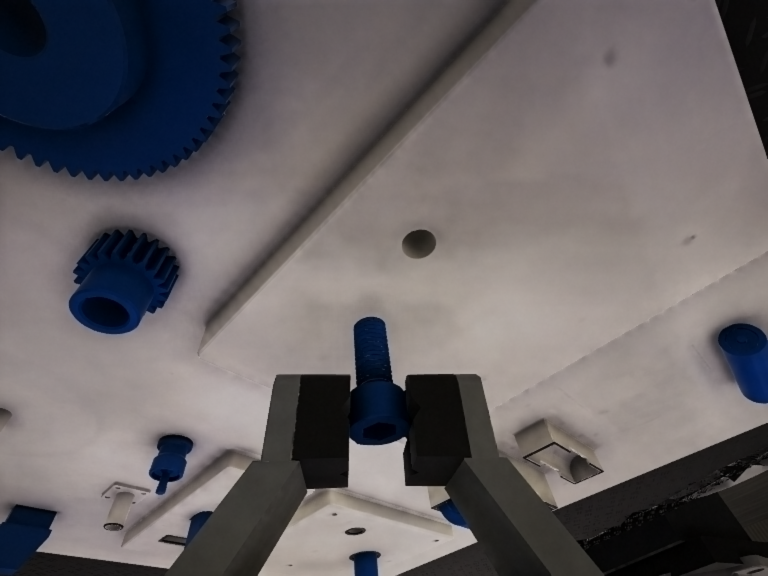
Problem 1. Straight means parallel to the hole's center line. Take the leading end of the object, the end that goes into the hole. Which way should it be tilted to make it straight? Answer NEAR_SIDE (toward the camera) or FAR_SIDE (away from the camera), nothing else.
FAR_SIDE
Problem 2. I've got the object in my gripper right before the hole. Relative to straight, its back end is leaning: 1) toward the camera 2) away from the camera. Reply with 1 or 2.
2
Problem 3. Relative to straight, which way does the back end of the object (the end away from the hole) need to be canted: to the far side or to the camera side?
Camera side
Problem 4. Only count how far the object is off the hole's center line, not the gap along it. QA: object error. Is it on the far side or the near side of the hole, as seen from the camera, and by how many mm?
Far side, 11.0 mm
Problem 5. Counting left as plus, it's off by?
16.4 mm
